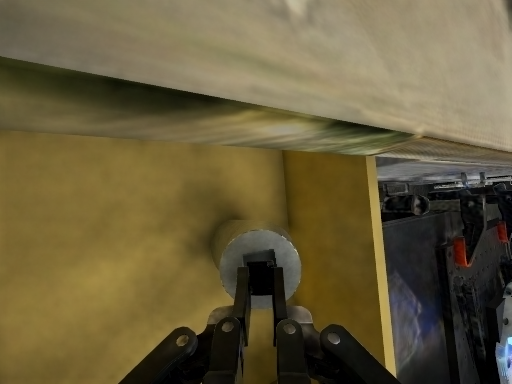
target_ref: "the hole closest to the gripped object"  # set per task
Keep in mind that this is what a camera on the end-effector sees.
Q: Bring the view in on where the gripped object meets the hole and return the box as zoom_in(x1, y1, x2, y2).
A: zoom_in(200, 210, 300, 310)
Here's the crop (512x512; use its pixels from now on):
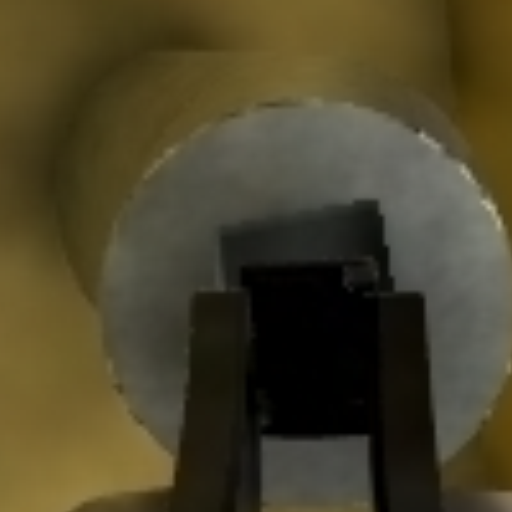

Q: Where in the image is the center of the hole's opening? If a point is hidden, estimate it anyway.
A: (307, 309)

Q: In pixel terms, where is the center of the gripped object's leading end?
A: (306, 336)

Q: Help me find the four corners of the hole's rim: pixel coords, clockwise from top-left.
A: (204, 225), (378, 198), (411, 393), (239, 419)

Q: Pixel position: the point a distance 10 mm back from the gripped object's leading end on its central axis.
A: (306, 376)

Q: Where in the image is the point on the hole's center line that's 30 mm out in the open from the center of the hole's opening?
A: (302, 417)

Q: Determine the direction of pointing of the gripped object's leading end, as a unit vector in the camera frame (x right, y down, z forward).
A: [0.01, -0.14, 0.99]

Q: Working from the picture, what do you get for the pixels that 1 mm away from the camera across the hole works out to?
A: 7.5

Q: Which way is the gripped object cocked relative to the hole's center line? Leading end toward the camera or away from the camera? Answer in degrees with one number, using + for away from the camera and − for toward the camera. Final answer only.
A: -4

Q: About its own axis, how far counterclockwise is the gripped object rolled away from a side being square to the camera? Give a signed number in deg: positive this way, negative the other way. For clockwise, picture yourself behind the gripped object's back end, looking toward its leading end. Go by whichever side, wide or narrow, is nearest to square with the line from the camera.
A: 0

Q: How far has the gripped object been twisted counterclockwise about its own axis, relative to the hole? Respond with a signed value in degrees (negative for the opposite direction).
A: -9

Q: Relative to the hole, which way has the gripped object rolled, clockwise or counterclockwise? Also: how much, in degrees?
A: clockwise, 9 deg

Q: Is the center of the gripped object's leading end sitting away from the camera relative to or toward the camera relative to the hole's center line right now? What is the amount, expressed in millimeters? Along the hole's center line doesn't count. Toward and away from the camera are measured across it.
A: away, 1.9 mm
